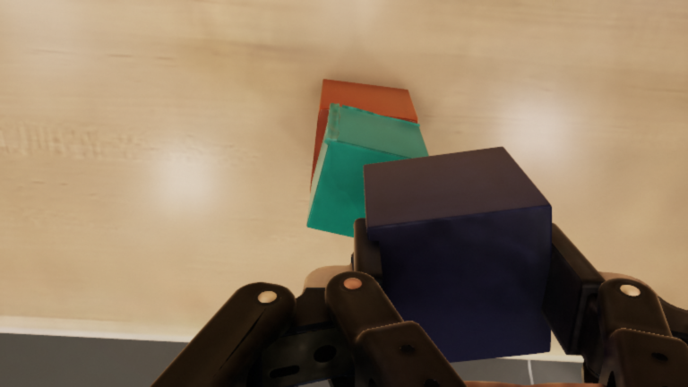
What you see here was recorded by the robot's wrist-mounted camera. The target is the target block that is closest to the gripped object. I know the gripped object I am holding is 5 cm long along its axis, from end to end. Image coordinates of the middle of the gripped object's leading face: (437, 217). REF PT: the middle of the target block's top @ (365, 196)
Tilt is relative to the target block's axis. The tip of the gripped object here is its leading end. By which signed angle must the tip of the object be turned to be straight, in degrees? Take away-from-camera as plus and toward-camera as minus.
-5°

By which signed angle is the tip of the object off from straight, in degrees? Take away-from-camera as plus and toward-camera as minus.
+5°

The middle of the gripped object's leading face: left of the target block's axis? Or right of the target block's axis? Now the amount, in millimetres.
27 mm right

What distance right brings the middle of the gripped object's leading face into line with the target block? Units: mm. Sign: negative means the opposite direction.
-27

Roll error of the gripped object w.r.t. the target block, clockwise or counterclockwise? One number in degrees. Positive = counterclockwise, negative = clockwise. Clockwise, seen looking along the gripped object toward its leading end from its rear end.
23

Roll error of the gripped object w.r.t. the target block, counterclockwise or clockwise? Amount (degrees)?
23° counterclockwise

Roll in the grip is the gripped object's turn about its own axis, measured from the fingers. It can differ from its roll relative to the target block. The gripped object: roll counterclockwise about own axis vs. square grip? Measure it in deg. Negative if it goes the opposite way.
9

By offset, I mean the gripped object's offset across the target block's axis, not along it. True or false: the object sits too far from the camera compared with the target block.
False

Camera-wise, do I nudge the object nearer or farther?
farther
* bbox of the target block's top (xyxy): [302, 137, 433, 249]
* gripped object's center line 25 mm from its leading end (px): (448, 250)
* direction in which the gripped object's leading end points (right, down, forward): [0.02, -0.40, 0.92]

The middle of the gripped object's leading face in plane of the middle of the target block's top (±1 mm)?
no
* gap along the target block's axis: 33 mm
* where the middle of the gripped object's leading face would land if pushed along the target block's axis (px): (426, 178)
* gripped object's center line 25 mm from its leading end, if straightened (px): (449, 255)
